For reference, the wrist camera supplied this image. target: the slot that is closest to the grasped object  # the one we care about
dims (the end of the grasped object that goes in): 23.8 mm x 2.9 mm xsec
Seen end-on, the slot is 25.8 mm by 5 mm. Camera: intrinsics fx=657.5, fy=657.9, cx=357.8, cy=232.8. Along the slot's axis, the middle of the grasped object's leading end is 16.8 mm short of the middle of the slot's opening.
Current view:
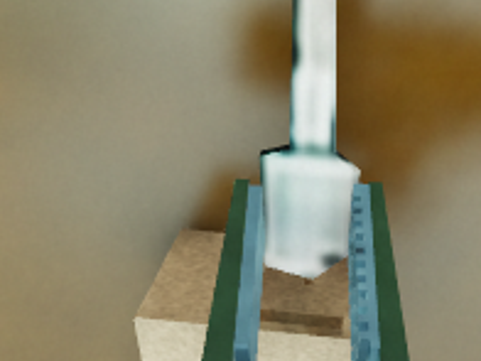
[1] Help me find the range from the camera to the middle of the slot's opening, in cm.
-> 19.6 cm
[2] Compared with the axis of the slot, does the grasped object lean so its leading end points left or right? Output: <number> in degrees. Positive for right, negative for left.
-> 0
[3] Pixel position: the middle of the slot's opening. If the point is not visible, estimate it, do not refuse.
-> (299, 318)
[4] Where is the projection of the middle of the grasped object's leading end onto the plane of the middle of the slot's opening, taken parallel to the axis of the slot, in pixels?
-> (305, 319)
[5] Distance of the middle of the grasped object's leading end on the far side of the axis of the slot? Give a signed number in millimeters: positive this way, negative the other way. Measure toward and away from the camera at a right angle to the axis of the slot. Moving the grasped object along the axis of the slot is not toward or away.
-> -0.2
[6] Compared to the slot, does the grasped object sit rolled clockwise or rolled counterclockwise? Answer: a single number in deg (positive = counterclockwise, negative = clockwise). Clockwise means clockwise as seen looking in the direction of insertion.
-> 3
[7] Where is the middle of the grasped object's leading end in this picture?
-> (306, 275)
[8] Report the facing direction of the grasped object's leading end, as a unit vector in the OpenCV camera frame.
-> [-0.06, 0.81, 0.59]
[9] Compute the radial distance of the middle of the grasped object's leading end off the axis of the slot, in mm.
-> 2.0
